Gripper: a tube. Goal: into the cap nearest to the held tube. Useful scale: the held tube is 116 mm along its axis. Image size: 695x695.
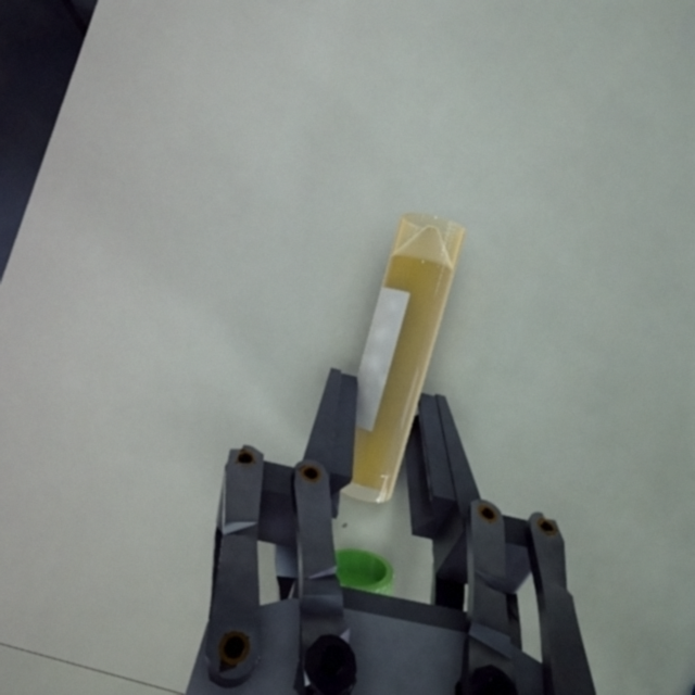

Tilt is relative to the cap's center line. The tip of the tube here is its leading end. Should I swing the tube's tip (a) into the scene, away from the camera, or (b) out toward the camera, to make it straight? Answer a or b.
b
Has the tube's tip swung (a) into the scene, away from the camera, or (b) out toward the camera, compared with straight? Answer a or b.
a
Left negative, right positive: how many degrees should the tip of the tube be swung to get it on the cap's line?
11°
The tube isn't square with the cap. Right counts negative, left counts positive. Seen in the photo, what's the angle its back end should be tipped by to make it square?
11°
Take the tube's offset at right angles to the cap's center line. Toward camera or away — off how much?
1.9 mm away from the camera.
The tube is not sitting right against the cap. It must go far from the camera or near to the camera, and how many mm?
Near to the camera, by 1.9 mm.
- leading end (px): [360, 487]
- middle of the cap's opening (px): [354, 567]
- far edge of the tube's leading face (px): [361, 475]
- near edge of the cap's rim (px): [352, 586]
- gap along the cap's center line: 34.7 mm
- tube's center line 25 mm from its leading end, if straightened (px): [363, 430]
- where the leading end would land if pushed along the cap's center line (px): [355, 565]
